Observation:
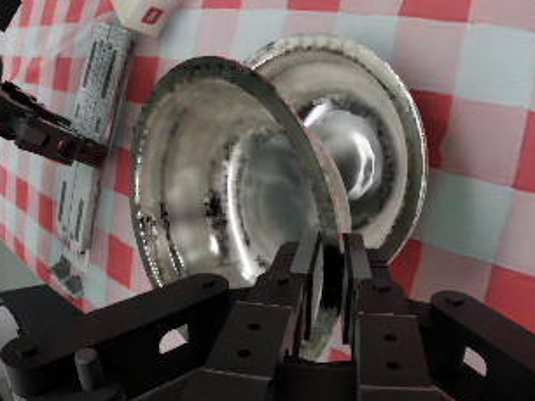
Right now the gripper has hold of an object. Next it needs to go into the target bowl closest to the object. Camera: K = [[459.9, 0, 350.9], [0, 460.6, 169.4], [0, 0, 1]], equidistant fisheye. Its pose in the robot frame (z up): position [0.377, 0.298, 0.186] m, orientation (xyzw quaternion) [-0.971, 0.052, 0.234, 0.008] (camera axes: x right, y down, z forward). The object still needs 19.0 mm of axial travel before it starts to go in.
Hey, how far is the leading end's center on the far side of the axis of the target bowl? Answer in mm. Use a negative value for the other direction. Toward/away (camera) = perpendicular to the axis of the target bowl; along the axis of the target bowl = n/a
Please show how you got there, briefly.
Leading end at (282, 208), target bowl at (296, 163)
Gap along the axis ≈ 19.0 mm
Pushed straight in, it lands at (305, 205)
Its miss has a component of 5.6 px closer to the camera
Scale that way ≈ 1.68 px/mm
Offset = 5.6 / 1.68 = 3.3 mm
=> -3.3

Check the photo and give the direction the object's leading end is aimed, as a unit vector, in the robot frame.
[0.17, 0.11, -0.98]

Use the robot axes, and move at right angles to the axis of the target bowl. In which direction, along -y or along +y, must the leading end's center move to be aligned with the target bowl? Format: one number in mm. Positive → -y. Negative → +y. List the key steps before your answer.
Move down in the image ≈ -20.7 mm, along [-0.04, -1.00, 0.00]
Move farther from the camera ≈ 3.3 mm, along [-1.00, 0.04, 0.00]
y: -20.7 × -1.0 + 3.3 × 0.04 = 20.8 mm
=> -20.8

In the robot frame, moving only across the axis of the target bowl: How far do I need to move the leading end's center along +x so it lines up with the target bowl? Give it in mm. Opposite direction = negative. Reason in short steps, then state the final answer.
Move down in the image ≈ -20.7 mm, along [-0.04, -1.00, 0.00]
Move farther from the camera ≈ 3.3 mm, along [-1.00, 0.04, 0.00]
x: -20.7 × -0.04 + 3.3 × -1.0 = -2.5 mm
=> -2.5

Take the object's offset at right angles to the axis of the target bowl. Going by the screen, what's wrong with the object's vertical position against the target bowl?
It's low

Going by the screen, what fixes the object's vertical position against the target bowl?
Bring it higher

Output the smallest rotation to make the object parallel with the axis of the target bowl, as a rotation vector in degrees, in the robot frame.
[-6, 10, 0]

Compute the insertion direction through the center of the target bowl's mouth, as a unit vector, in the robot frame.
[0.00, 0.00, -1.00]

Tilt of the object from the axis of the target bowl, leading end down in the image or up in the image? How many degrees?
6 degrees up

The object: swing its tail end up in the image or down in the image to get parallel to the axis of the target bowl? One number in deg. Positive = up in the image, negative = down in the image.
+6

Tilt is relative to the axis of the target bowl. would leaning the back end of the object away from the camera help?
no

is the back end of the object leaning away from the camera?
yes

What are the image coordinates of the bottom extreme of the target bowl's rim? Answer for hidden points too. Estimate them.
(305, 282)

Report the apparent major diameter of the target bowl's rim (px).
237

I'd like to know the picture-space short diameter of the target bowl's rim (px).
199

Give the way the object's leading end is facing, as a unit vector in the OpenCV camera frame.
[0.58, -0.13, 0.80]

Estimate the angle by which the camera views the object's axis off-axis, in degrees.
46

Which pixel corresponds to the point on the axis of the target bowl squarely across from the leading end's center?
(274, 163)

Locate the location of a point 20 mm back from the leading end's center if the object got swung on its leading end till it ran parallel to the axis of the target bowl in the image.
(255, 211)
